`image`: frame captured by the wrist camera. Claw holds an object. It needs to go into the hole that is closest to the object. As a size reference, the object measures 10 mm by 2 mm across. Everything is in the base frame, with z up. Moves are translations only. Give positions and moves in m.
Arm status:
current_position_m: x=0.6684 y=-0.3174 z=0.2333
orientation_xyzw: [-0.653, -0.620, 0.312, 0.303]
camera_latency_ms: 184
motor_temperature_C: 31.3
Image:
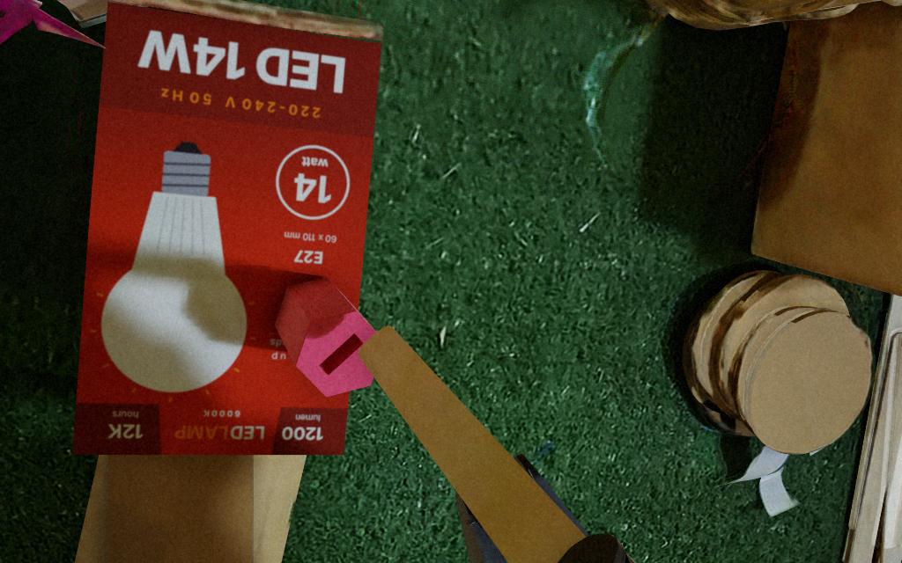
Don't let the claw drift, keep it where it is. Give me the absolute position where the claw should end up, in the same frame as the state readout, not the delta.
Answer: x=0.6684 y=-0.3174 z=0.2333
